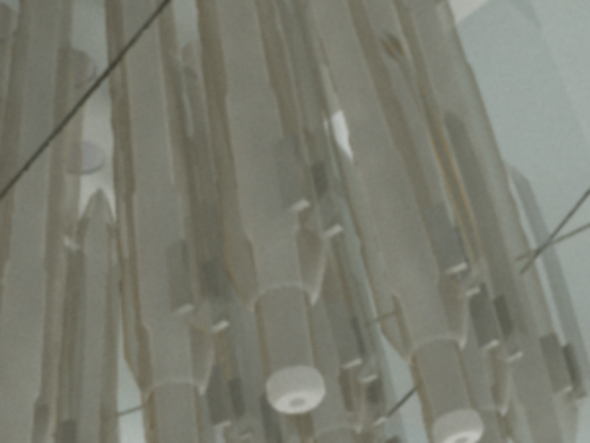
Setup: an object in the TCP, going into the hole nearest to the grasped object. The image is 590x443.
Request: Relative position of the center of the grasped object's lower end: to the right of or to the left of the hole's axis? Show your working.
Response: Leading end at (99, 188), hole at (79, 158)
Gap along the axis ≈ 11.0 mm
Pushed straight in, it lands at (100, 144)
Its miss has a component of 20.9 px right
Scale that way ≈ 5.2 px/mm
Offset = 20.9 / 5.2 = 4.0 mm
Answer: right
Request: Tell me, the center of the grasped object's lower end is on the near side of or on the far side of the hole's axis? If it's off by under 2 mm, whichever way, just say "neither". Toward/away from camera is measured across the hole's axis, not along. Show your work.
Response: Leading end at (99, 188), hole at (79, 158)
Gap along the axis ≈ 11.0 mm
Pushed straight in, it lands at (100, 144)
Its miss has a component of 14.9 px to the near side
Scale that way ≈ 3.35 px/mm
Offset = 14.9 / 3.35 = 4.4 mm
Answer: near side
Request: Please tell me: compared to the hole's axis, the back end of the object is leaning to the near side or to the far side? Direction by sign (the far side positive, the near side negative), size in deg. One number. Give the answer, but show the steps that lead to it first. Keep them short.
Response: Leading end at (99, 188)
50 mm back along its center line: (85, 413)
If it were straight, that would be at (97, 434)
The difference has a component of 17.8 px to the near side
At about 2.76 px/mm, that's 17.8 / 2.76 = 6.4 mm
Its back end leans asin(6.4 / 50) = 7° that way, so its leading end points to the far side
Answer: -7
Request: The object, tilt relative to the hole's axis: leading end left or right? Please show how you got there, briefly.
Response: Leading end at (99, 188)
50 mm back along its center line: (85, 413)
If it were straight, that would be at (97, 434)
The difference has a component of 12.4 px left
At about 6.59 px/mm, that's 12.4 / 6.59 = 1.9 mm
Its back end leans asin(1.9 / 50) = 2° that way, so its leading end points right
Answer: right
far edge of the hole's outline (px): (79, 174)
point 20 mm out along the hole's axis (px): (76, 241)
